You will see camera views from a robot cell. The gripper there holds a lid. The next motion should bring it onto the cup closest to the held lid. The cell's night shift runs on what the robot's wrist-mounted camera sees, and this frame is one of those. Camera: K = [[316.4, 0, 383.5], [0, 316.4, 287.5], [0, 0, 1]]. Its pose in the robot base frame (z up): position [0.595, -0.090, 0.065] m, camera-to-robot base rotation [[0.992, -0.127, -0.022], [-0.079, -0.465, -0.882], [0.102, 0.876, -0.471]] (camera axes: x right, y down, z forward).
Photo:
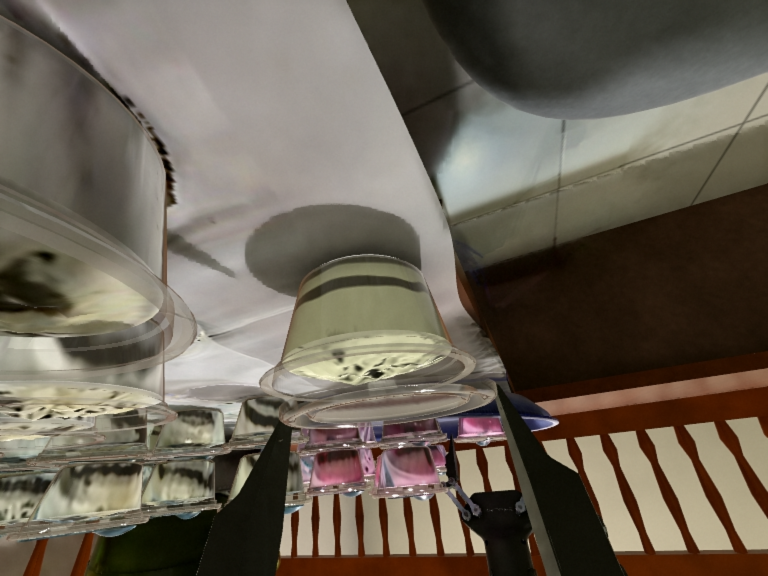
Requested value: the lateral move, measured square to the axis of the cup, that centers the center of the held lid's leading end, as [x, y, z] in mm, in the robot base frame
[-5.8, 6.0, 0.0]
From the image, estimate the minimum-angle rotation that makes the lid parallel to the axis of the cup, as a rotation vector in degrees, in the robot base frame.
[1, 0, 0]
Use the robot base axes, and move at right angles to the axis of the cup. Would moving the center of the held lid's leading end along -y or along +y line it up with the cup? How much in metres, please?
+y, 0.0060 m
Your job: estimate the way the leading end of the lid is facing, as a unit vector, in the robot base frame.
[0.00, -0.01, -1.00]
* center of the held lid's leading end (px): [388, 401]
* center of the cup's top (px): [370, 382]
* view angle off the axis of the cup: 78°
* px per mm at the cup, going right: 2.6
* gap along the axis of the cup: 0.0069 m
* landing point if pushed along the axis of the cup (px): [386, 383]
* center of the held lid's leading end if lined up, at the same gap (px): [372, 401]
